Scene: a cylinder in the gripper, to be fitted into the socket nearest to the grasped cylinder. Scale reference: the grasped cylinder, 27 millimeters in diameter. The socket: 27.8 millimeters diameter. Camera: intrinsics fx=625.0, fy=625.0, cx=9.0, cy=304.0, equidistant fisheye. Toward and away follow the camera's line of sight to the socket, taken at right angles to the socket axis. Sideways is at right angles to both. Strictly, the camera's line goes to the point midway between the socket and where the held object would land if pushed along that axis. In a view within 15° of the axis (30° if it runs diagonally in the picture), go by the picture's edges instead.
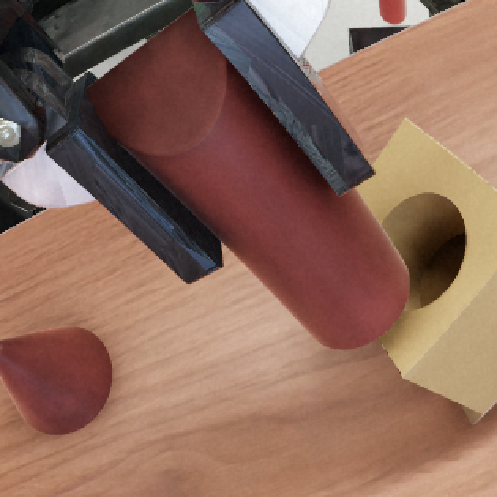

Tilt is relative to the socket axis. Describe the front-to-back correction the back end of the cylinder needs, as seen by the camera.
Leaning away from the camera

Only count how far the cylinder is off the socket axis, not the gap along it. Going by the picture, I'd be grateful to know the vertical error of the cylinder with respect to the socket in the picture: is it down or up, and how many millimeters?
Down, 15.7 mm

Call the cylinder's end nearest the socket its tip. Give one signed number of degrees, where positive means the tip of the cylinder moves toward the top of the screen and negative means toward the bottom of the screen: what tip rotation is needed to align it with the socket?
16

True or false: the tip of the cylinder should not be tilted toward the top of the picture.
False

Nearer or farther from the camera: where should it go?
nearer
